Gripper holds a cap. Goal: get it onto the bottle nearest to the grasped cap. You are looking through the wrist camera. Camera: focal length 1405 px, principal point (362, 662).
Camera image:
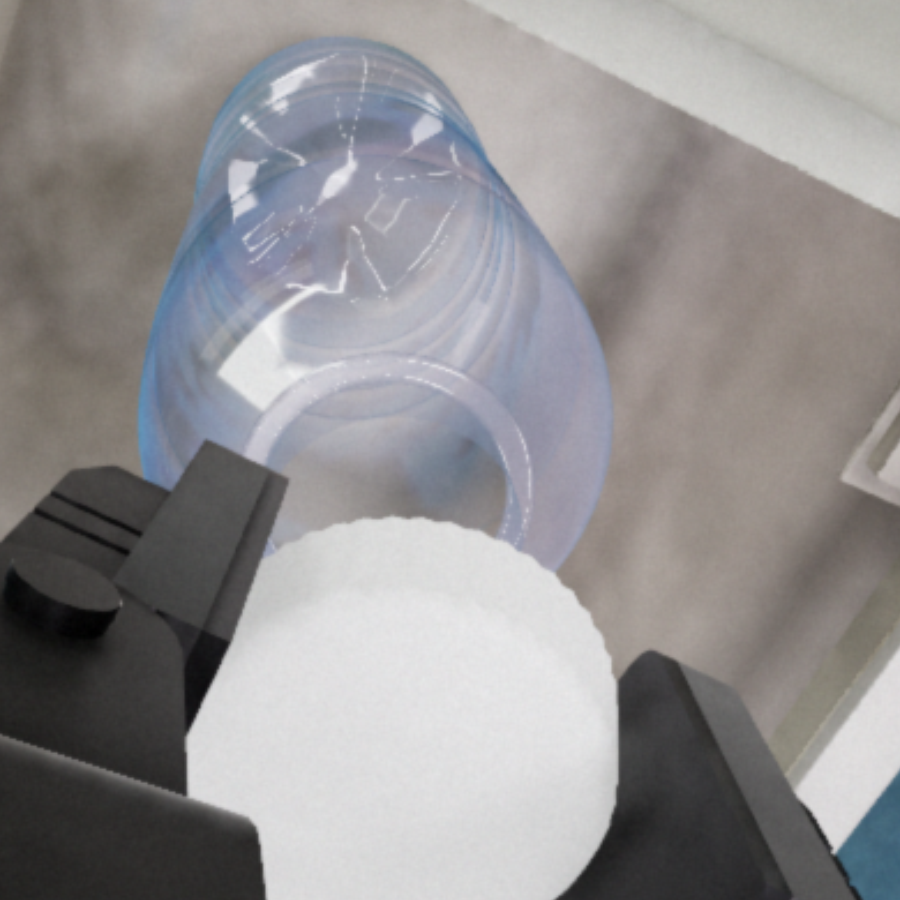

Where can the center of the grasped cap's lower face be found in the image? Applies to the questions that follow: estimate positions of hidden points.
(405, 702)
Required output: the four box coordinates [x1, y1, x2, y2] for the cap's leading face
[200, 515, 616, 861]
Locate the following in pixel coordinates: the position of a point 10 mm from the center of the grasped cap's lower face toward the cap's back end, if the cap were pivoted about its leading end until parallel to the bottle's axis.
(415, 778)
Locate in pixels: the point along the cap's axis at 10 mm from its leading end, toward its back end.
(392, 781)
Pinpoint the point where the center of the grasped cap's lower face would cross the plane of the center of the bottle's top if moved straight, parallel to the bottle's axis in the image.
(377, 485)
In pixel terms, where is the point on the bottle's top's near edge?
(365, 354)
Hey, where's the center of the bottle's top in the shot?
(385, 501)
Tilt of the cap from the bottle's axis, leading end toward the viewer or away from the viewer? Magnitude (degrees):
Toward, 0.8°
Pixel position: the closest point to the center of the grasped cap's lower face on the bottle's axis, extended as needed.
(415, 721)
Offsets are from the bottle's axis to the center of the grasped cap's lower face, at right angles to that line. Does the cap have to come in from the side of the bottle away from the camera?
No
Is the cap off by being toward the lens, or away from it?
Toward the lens, 1.8 mm.
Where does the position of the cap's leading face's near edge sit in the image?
(379, 514)
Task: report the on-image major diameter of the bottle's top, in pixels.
304 px
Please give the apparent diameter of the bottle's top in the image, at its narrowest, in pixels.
276 px
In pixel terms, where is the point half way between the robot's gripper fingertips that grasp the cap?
(411, 705)
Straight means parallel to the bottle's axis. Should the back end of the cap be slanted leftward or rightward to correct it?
It should be slanted rightward.
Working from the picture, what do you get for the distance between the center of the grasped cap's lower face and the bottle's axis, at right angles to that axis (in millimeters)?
1.9 mm
